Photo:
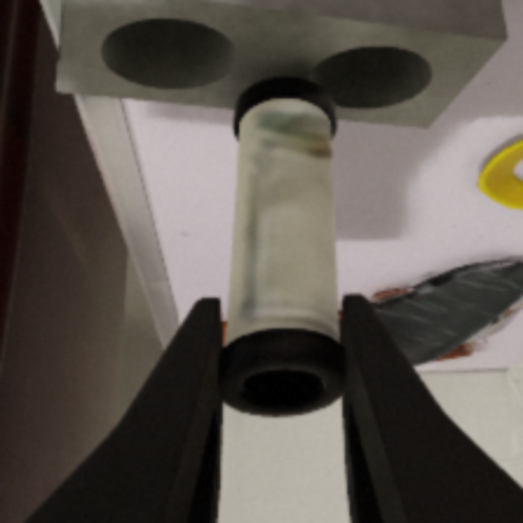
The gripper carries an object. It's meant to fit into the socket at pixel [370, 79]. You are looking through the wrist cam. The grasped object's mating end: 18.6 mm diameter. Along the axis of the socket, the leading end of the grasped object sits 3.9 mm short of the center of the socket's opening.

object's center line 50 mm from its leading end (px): [292, 365]
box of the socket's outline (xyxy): [308, 46, 432, 108]
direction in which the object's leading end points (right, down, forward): [-0.07, -0.73, 0.68]
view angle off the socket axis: 60°
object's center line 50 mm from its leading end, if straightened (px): [294, 395]
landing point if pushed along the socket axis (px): [284, 92]
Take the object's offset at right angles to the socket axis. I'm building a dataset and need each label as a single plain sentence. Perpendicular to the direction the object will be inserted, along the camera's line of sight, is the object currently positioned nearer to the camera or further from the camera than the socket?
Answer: It is positioned further from the camera.
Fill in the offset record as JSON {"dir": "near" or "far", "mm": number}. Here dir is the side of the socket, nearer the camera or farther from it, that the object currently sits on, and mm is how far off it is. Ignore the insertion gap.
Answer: {"dir": "far", "mm": 2.8}
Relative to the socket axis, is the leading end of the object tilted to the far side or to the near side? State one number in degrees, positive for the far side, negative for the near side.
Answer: 15
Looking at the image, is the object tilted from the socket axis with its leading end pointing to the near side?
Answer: no
